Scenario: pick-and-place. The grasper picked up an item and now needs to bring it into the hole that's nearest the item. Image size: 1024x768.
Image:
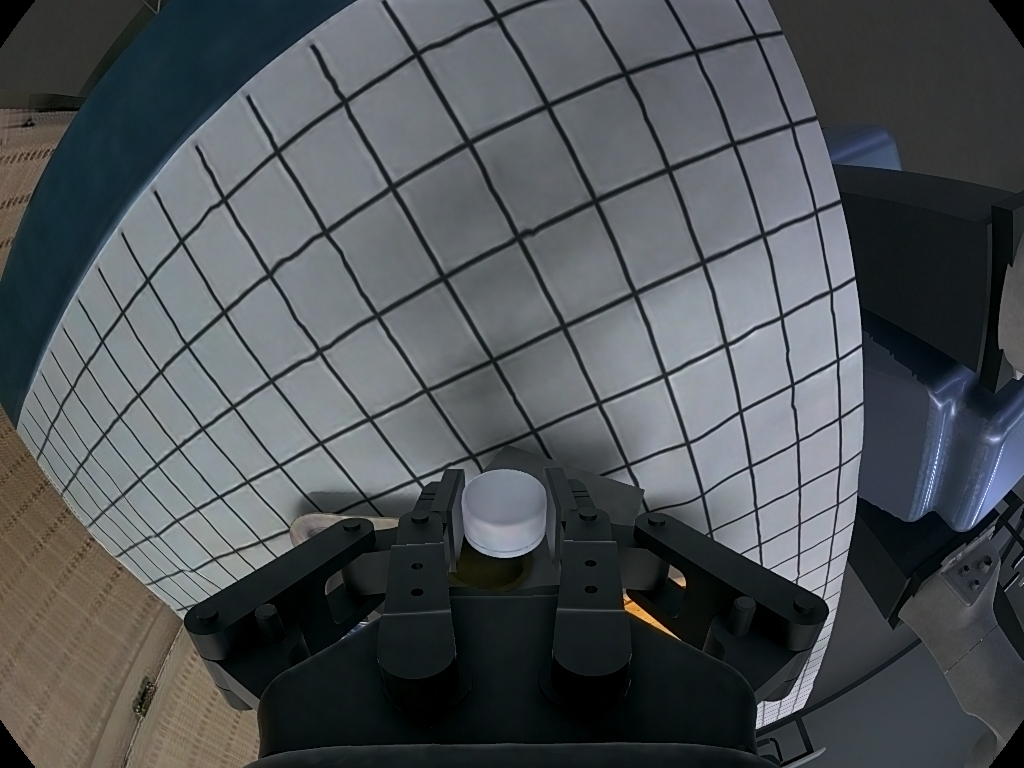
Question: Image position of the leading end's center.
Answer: (504, 526)
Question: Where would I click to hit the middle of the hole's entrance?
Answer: (485, 555)
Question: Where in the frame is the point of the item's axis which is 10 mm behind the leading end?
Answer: (504, 508)
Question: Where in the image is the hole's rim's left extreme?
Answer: (443, 549)
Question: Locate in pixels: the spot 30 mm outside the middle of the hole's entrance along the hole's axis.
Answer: (490, 501)
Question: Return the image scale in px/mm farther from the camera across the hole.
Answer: 1.9
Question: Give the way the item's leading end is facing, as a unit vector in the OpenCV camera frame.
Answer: [0.00, 0.89, 0.46]
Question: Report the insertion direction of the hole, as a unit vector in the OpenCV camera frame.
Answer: [-0.10, 0.89, 0.45]
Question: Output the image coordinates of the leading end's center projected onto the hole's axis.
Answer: (487, 529)
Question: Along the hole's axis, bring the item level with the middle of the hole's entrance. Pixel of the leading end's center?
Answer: (501, 553)
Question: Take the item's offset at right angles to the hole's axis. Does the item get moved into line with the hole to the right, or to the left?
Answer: left
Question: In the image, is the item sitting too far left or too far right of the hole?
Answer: Right
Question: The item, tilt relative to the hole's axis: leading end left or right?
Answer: Right
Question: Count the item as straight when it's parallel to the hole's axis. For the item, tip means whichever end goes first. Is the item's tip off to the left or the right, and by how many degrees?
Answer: The right, 6°
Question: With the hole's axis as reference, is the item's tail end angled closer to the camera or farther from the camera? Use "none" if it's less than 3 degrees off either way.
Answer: none
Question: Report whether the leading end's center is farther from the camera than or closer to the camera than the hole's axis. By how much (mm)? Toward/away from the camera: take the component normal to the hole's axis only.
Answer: 2.1 mm farther
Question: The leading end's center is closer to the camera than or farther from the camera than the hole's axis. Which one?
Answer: Farther
